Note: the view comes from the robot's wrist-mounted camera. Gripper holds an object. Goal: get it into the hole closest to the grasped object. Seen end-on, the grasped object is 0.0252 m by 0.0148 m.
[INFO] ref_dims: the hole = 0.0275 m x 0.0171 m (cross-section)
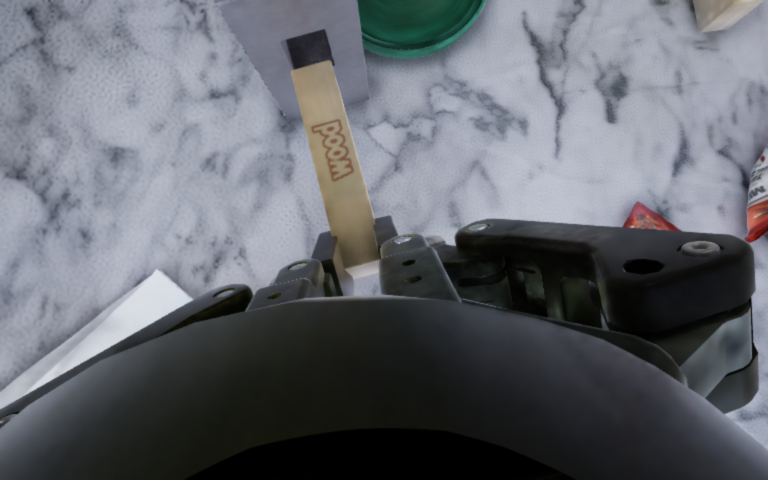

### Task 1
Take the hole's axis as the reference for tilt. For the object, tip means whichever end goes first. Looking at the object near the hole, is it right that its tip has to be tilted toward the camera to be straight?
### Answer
Yes
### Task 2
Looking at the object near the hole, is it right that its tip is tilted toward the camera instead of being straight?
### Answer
No
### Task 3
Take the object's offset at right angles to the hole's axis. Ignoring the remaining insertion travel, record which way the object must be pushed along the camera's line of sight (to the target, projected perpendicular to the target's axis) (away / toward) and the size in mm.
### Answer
Away, 2.9 mm
